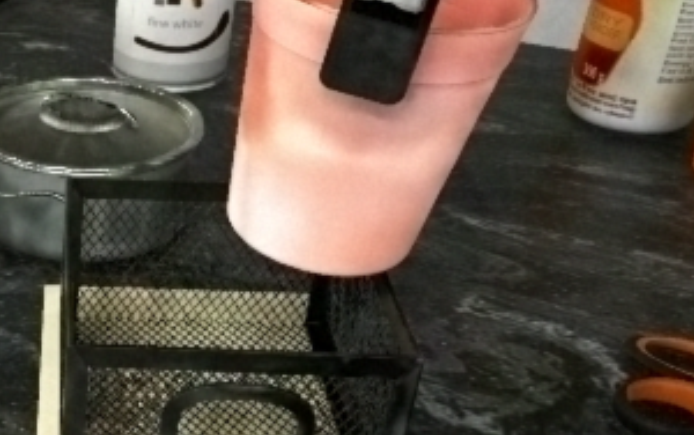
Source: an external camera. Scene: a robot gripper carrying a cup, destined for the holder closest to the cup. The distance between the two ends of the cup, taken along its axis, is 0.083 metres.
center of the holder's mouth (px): [222, 256]
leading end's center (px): [315, 229]
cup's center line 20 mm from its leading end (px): [333, 174]
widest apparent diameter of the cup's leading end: 183 px
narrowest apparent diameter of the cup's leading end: 86 px
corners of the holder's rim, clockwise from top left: [71, 179], [343, 185], [417, 356], [73, 343]
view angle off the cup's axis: 61°
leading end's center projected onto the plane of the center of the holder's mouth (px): [312, 246]
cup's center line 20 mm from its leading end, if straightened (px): [326, 172]
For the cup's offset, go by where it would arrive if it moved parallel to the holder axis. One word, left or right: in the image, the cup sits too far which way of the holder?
right
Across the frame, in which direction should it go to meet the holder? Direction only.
left
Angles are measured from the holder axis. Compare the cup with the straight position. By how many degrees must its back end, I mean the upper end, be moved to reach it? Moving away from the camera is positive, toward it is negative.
+3°
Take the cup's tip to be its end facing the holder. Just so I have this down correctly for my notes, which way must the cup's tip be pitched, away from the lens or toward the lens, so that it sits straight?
Toward
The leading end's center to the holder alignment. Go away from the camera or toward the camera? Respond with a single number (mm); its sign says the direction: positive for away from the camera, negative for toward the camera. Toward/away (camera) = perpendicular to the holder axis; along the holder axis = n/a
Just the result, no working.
-14.3
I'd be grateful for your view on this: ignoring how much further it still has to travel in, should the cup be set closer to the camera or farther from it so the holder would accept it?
closer
